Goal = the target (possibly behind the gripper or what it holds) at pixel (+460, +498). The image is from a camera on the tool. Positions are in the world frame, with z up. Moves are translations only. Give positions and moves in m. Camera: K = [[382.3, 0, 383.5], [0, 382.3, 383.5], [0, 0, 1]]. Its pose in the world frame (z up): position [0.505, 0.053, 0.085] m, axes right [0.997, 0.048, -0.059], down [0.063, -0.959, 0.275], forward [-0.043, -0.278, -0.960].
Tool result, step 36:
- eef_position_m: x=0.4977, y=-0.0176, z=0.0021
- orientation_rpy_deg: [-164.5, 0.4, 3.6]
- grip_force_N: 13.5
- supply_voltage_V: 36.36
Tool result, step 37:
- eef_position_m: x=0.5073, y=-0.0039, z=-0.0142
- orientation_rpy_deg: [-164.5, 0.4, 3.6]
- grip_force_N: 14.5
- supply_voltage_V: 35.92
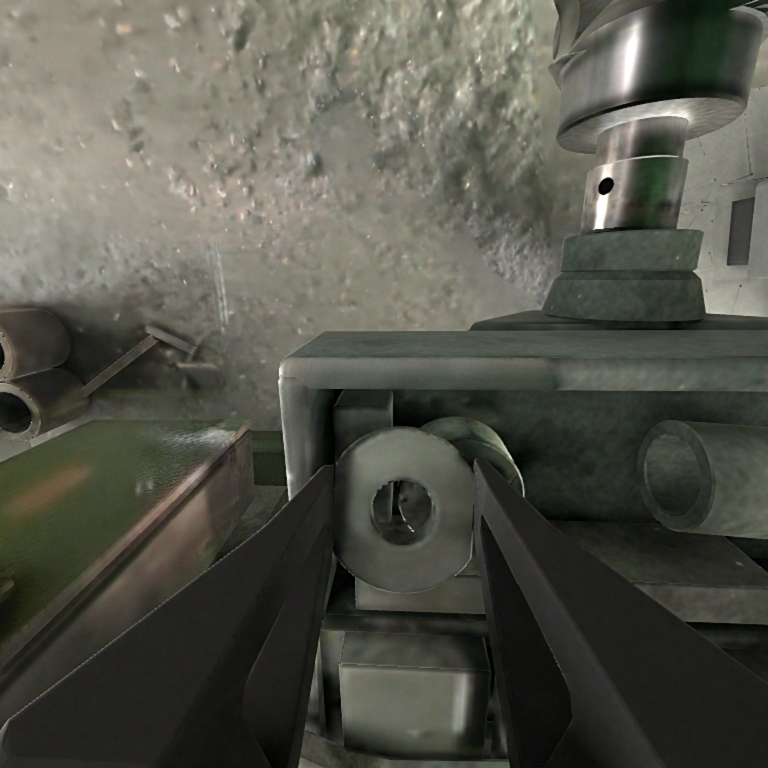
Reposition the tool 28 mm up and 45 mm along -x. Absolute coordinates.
x=0.4623, y=-0.0039, z=0.0138
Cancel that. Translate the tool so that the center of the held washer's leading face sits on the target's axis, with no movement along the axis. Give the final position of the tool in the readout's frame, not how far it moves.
x=0.5260, y=-0.0062, z=-0.0142
